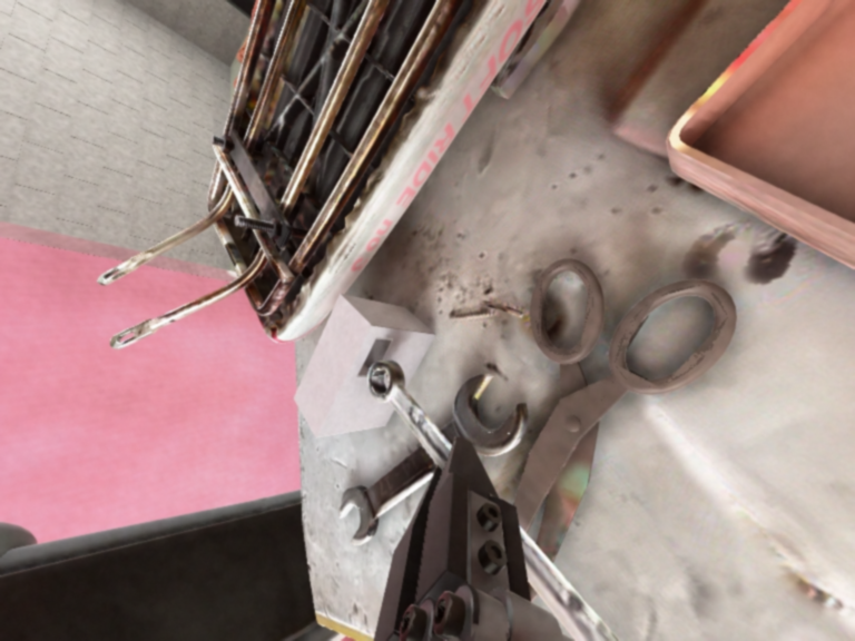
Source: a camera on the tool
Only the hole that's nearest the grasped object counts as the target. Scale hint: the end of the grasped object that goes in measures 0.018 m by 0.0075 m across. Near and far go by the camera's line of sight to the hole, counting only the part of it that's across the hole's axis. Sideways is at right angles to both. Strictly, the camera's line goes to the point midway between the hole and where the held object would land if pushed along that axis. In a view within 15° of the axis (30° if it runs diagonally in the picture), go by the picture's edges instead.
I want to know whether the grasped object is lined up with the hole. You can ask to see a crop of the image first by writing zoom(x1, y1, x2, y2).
zoom(310, 300, 500, 490)
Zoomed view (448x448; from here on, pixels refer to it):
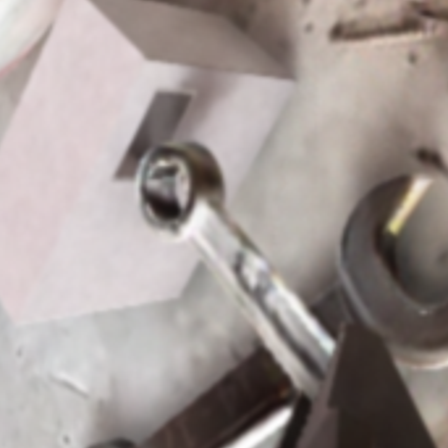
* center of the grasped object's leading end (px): (155, 159)
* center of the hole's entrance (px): (154, 136)
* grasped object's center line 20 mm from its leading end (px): (212, 229)
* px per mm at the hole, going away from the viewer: 3.2
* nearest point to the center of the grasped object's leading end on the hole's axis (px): (165, 148)
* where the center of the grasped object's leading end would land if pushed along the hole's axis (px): (144, 147)
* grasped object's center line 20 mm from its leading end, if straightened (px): (212, 226)
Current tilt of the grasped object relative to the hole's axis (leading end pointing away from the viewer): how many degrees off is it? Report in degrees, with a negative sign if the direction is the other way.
-2
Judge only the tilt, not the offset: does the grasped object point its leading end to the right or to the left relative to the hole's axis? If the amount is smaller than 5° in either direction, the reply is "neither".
neither
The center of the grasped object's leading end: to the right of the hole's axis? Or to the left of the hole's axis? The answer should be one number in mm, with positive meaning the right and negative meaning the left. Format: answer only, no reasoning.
-2.9
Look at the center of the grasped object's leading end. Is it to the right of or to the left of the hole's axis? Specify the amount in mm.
2.9 mm left
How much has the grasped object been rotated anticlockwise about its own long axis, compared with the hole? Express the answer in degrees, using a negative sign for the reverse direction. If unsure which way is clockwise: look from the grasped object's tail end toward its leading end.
6
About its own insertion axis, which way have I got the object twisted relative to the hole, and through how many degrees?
Counterclockwise, through 6 degrees.
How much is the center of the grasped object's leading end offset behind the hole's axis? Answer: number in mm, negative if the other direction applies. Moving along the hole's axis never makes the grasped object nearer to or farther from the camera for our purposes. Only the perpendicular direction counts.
0.7
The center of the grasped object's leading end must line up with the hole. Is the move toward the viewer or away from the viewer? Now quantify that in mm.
0.7 mm toward
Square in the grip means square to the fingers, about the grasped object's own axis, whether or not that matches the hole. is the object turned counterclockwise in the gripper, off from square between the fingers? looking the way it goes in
yes
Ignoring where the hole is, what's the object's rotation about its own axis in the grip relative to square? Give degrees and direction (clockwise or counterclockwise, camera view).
6° counterclockwise
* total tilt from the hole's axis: 2°
